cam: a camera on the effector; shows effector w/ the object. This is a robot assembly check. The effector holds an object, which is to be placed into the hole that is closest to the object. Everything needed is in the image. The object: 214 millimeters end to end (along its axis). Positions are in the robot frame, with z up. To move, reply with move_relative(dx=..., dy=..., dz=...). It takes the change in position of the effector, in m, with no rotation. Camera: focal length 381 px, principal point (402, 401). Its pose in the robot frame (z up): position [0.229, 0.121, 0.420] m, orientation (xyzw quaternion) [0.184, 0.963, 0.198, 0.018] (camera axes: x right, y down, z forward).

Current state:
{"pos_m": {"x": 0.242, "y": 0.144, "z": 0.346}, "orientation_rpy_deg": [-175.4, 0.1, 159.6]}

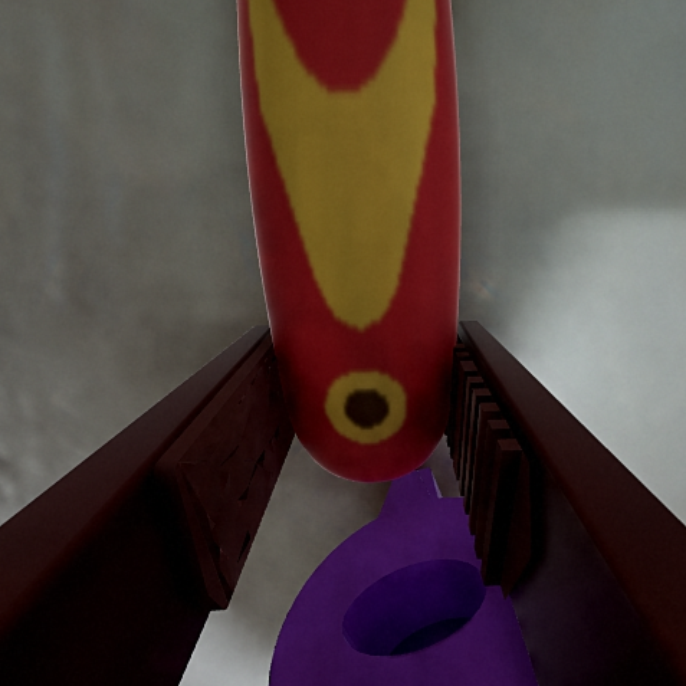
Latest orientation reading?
[-175.4, 0.1, 159.6]
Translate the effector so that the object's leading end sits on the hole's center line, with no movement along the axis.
move_relative(dx=0.002, dy=0.000, dz=0.008)
